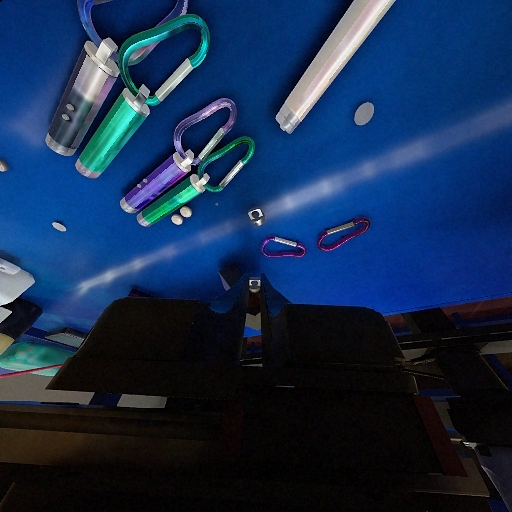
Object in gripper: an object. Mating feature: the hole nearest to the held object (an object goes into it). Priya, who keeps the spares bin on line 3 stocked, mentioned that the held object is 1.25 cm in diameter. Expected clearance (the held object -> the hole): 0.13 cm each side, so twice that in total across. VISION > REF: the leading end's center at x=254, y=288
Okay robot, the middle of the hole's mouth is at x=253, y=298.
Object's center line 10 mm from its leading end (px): x=254, y=281
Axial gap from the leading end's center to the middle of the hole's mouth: 5.2 mm
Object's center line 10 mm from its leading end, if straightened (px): x=253, y=282
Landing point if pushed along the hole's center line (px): x=255, y=291
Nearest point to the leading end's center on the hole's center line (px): x=252, y=295
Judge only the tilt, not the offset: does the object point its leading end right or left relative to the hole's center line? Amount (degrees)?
Left, 6°
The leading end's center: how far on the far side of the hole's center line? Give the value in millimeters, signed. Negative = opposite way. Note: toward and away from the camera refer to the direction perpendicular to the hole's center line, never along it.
+6.9
